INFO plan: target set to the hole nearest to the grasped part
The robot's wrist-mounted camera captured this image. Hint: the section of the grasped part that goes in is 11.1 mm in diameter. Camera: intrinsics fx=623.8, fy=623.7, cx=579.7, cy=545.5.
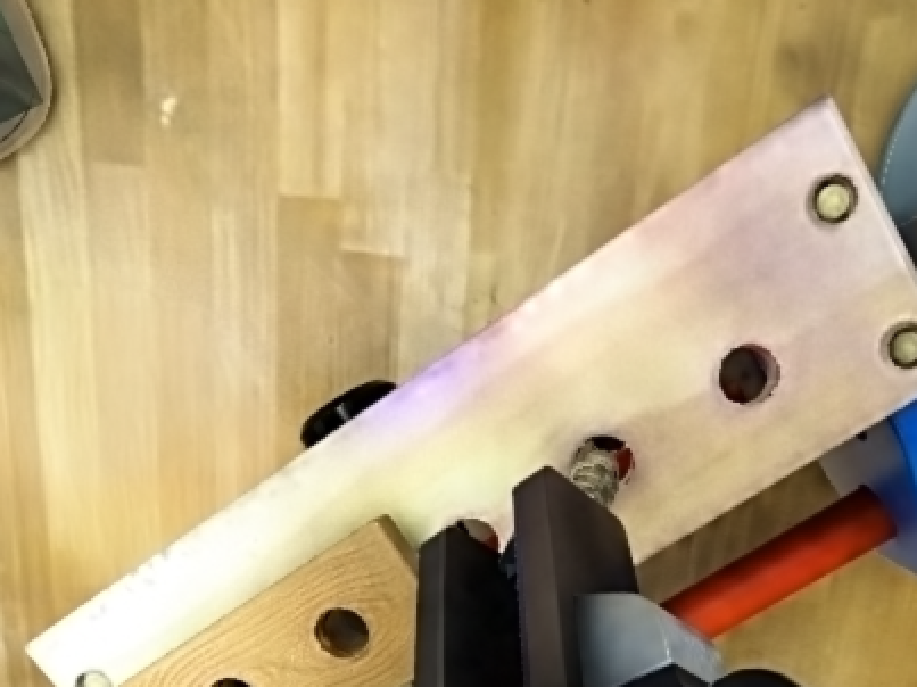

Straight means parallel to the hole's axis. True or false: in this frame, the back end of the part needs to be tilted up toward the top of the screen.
True
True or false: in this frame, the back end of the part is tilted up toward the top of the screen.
False
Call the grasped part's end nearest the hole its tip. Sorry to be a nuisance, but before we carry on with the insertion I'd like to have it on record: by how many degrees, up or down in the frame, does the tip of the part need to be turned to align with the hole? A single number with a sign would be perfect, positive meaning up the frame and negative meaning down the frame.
-16.8°
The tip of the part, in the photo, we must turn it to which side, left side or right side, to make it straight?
left
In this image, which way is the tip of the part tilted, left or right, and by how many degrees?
Right, 10.0 degrees
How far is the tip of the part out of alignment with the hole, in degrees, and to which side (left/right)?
10.0 degrees, right
